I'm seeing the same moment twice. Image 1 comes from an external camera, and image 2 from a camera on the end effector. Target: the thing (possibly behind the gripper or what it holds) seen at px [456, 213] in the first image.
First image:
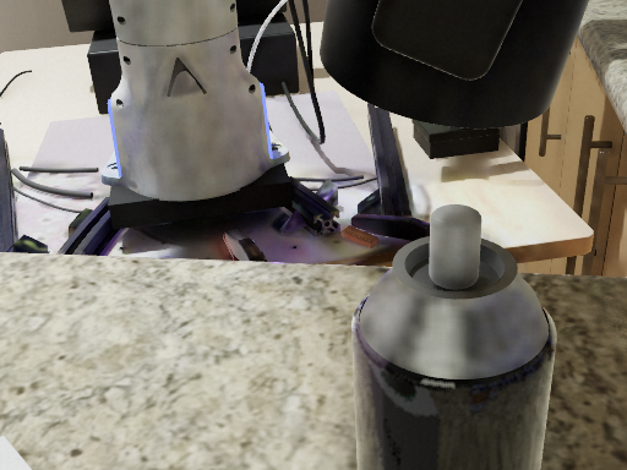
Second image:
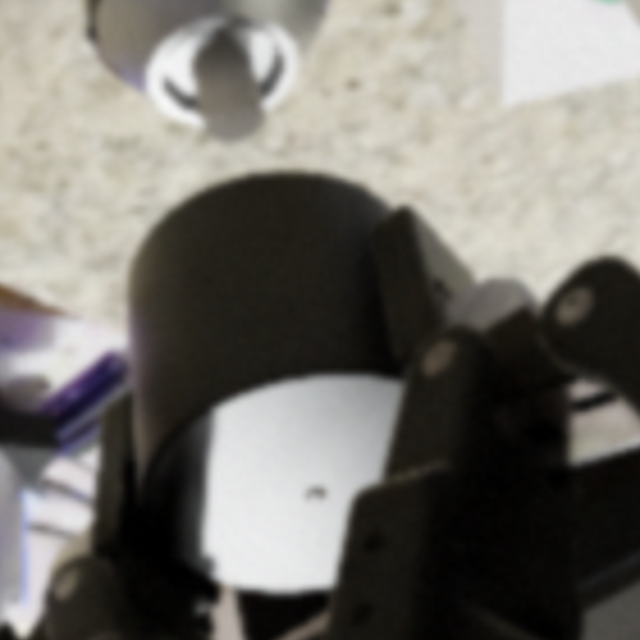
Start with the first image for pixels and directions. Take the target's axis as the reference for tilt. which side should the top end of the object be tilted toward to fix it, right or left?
left

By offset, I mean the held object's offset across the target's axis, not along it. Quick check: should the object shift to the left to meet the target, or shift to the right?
It should shift to the right.

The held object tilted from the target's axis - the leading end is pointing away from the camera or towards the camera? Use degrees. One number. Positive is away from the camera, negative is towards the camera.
+7

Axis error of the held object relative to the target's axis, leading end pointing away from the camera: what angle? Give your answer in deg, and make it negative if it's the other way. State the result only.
+7

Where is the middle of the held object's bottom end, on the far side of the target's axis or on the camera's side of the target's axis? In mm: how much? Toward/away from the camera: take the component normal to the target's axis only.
Far side, 4 mm

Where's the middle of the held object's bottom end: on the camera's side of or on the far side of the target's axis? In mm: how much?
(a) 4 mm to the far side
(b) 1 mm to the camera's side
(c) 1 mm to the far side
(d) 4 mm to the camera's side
a
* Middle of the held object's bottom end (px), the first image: [435, 68]
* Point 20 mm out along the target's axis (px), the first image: [459, 133]
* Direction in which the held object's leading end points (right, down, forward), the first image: [-0.13, 0.78, 0.62]
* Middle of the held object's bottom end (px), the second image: [274, 289]
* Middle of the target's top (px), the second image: [235, 124]
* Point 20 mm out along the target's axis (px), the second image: [254, 206]
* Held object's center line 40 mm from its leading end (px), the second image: [308, 459]
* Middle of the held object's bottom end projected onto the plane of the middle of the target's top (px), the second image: [240, 148]
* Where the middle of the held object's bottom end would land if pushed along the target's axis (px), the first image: [432, 205]

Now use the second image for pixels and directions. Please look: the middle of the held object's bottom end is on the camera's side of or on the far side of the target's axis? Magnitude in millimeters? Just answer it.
Far side, 7 mm
